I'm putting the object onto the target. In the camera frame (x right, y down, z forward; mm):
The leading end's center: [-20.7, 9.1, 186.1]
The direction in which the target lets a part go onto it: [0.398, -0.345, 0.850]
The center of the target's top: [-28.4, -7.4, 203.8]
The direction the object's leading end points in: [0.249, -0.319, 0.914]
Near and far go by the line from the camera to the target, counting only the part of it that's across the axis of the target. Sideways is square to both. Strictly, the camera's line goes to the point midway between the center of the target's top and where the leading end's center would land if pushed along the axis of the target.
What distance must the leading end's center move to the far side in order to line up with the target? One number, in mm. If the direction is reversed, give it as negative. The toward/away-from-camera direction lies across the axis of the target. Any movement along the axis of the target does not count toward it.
7
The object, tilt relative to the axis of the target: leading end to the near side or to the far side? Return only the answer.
far side
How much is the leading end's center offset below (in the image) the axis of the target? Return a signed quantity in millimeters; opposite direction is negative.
17
